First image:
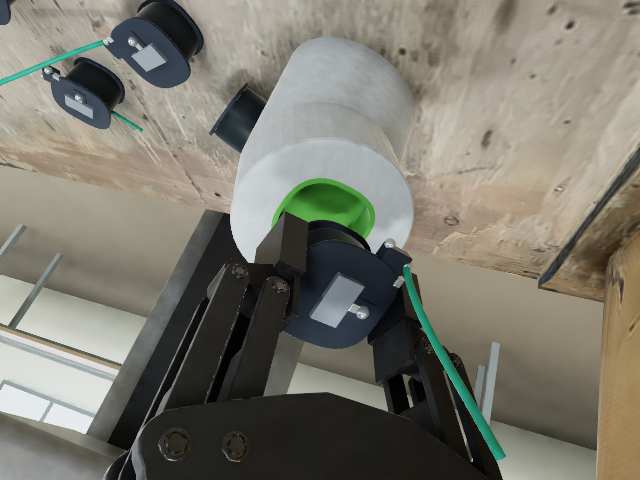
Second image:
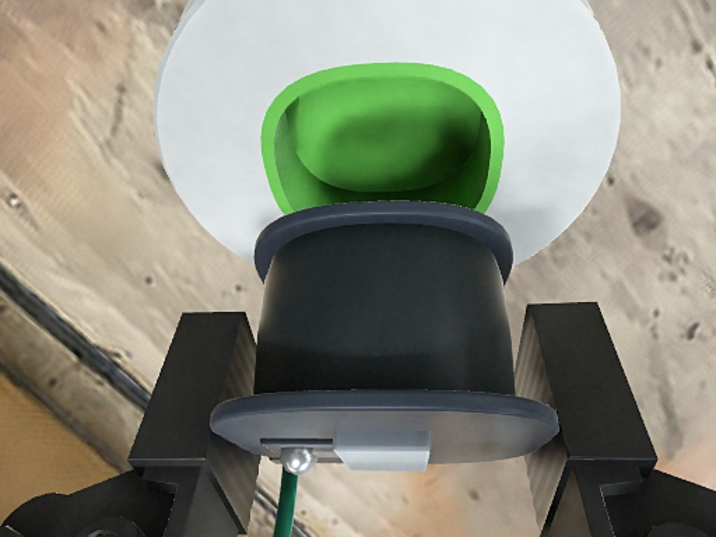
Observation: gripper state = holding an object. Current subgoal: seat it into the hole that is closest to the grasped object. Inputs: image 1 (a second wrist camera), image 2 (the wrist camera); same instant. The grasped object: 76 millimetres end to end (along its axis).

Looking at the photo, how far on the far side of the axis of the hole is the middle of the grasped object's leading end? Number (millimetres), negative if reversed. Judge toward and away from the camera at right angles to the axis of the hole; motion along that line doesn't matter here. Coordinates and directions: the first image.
1.6
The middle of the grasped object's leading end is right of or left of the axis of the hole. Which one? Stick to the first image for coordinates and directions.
Left
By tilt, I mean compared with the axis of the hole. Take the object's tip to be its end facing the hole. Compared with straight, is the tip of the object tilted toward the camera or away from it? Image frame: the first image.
The tip is tilted 10° away from the camera.
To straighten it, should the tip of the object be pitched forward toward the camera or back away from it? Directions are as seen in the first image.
The tip should be pitched forward toward the camera.
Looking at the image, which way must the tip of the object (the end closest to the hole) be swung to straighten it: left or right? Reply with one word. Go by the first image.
right
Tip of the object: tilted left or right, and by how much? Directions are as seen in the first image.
Left by 8°
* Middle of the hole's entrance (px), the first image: (323, 223)
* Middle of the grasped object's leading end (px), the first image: (322, 264)
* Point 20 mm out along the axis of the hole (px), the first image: (327, 257)
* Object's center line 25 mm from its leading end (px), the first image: (338, 305)
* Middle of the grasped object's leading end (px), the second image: (383, 268)
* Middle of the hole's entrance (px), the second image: (382, 171)
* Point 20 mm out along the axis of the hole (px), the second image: (380, 272)
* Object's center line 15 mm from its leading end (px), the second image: (383, 384)
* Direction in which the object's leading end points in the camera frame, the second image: [0.02, -0.89, 0.45]
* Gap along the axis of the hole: 21.2 mm
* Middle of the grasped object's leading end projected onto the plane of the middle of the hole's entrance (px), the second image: (383, 159)
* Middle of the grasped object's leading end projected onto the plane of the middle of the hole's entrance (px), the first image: (318, 227)
